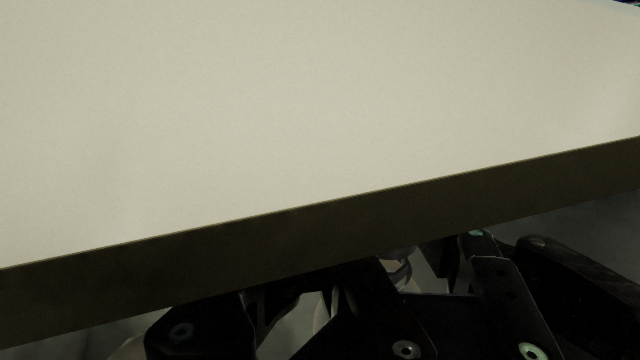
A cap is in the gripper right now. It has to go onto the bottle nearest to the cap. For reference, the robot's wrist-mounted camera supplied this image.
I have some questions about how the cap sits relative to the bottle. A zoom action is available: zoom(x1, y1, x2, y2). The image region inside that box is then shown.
zoom(340, 190, 440, 290)
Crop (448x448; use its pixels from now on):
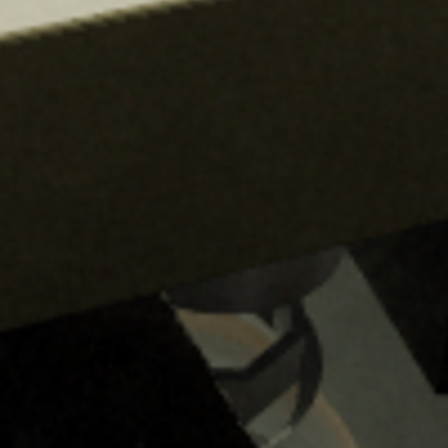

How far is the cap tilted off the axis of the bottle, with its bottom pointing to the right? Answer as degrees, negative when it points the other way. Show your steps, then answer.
Bottom at (205, 213)
10 mm back along its center line: (216, 137)
If it were straight, that would be at (217, 142)
The difference has a component of 1.5 px to the left
At about 10.57 px/mm, that's 1.5 / 10.57 = 0.1 mm
Its back end leans asin(0.1 / 10) = 1° that way, so its bottom points to the right
=> 1

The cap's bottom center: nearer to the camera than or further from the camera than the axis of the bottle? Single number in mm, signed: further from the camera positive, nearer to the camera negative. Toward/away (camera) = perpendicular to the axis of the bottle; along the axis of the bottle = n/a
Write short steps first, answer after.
Bottom at (205, 213), bottle at (196, 293)
Gap along the axis ≈ 6.0 mm
Pushed straight on, it lands at (198, 254)
Its miss has a component of 38.8 px further from the camera
Scale that way ≈ 7.47 px/mm
Offset = 38.8 / 7.47 = 5.2 mm
=> 5.2

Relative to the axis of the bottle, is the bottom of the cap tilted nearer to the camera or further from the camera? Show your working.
Bottom at (205, 213)
10 mm back along its center line: (216, 137)
If it were straight, that would be at (217, 142)
The difference has a component of 4.9 px further from the camera
At about 7.18 px/mm, that's 4.9 / 7.18 = 0.7 mm
Its back end leans asin(0.7 / 10) = 4° that way, so its bottom points nearer to the camera
=> nearer

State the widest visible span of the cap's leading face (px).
283 px

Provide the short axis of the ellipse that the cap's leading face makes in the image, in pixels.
188 px

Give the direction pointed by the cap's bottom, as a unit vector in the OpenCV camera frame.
[0.00, 0.83, 0.56]
